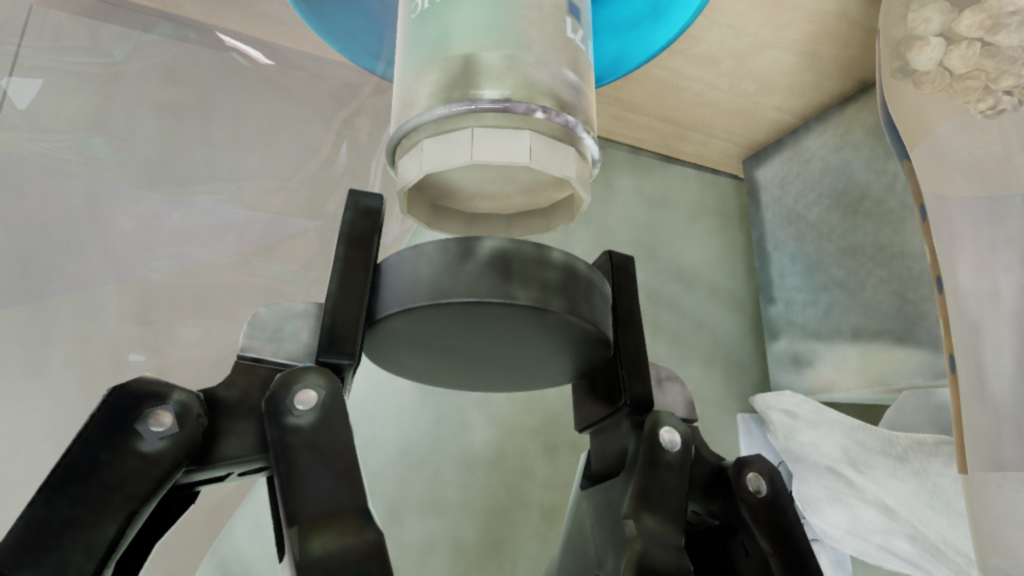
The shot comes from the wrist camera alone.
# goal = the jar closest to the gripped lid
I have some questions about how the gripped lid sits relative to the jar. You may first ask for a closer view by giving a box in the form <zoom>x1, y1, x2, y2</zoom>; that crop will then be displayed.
<zoom>300, 100, 650, 450</zoom>
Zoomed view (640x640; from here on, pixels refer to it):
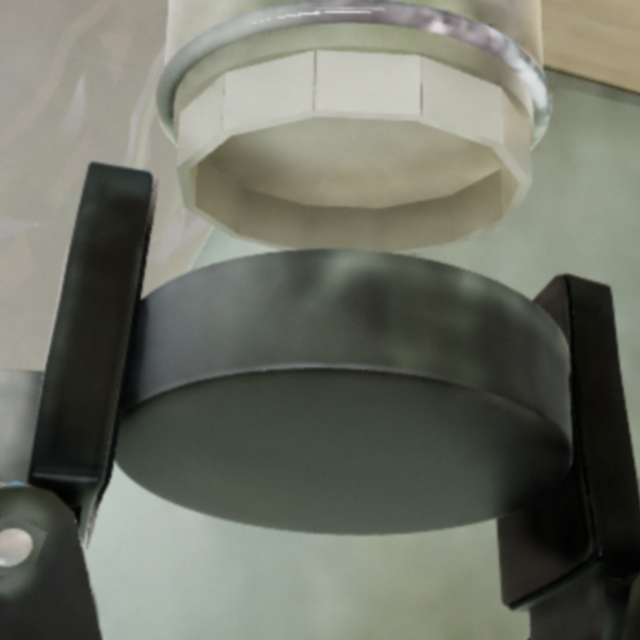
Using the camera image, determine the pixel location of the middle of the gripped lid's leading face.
(345,365)
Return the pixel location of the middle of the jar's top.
(353,195)
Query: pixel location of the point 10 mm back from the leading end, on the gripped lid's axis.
(342,448)
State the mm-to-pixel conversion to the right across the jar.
8.0
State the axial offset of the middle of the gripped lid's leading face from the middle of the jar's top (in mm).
24 mm
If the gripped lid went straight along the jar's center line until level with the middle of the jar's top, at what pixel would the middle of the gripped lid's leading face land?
(347,174)
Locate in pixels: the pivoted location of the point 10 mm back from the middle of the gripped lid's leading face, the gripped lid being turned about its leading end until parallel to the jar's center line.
(345,452)
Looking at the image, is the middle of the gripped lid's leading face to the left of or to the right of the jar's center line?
left
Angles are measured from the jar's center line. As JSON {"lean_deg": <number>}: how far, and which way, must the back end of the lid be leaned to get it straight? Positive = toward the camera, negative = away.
{"lean_deg": -10.9}
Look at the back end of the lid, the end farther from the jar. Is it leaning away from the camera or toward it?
Toward it
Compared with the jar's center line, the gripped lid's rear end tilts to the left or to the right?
left
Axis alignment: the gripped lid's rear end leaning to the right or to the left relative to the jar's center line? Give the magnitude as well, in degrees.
left, 1.6 degrees
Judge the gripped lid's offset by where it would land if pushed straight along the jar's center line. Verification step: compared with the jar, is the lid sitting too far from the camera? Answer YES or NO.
NO
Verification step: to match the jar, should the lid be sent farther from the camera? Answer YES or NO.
YES
